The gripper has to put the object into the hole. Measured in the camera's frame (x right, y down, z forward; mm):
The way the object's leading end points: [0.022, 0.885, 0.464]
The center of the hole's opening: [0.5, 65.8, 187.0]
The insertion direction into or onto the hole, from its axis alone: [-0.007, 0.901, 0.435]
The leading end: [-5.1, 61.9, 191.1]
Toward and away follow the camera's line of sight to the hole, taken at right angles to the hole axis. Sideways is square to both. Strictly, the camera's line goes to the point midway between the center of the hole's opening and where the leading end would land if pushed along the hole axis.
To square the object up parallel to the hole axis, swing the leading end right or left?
left
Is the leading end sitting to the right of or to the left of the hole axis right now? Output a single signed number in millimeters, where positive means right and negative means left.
-6
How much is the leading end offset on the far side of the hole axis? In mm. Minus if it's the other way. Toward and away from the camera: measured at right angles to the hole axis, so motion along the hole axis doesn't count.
5
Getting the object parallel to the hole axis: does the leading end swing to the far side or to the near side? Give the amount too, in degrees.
near side, 2°
